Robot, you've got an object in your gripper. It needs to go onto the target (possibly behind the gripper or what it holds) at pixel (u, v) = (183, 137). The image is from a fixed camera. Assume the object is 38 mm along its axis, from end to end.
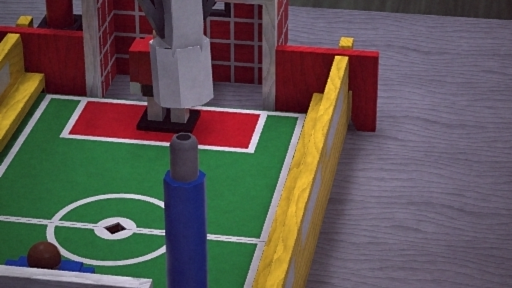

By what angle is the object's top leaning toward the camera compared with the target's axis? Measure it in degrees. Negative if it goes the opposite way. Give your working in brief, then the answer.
If it were straight, the object would be seen about 63° from end-on
It's seen about 71° from end-on
Its top leans 71 - 63 = 8° away from the camera, so its leading end points toward the camera
=> -8
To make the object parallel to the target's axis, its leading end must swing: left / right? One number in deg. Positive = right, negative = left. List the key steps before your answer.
Leading end at [183, 99]
20 mm back along its center line: [178, 33]
If it were straight, that would be at [182, 36]
The difference has a component of 3.4 px left
At about 3.52 px/mm, that's 3.4 / 3.52 = 1.0 mm
Its top leans asin(1.0 / 20) = 3° that way, so its leading end points right
=> -3
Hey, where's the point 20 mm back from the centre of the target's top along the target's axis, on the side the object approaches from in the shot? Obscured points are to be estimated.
[182, 76]
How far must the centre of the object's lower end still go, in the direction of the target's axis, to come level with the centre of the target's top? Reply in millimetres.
12.8 mm
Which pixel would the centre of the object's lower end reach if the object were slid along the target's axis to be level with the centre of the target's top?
[184, 138]
